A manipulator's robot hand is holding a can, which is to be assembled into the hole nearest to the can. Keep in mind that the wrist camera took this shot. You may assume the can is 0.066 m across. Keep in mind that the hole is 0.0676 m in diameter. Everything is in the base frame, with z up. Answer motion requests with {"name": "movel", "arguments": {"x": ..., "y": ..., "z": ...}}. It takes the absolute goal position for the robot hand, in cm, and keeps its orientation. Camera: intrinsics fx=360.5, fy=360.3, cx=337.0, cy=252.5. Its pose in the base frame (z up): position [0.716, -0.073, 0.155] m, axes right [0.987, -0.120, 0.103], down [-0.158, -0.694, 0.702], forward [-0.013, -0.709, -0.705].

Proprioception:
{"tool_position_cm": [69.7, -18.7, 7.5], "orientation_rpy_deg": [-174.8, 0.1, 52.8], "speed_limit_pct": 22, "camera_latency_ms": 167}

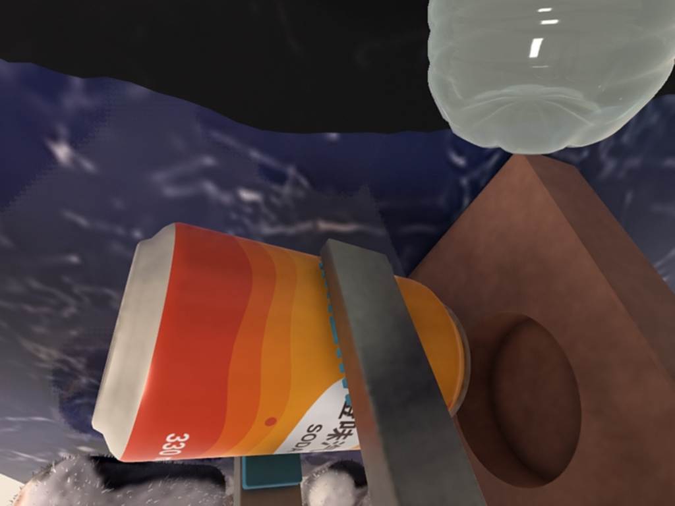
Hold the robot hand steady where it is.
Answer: {"name": "movel", "arguments": {"x": 69.7, "y": -18.7, "z": 7.5}}
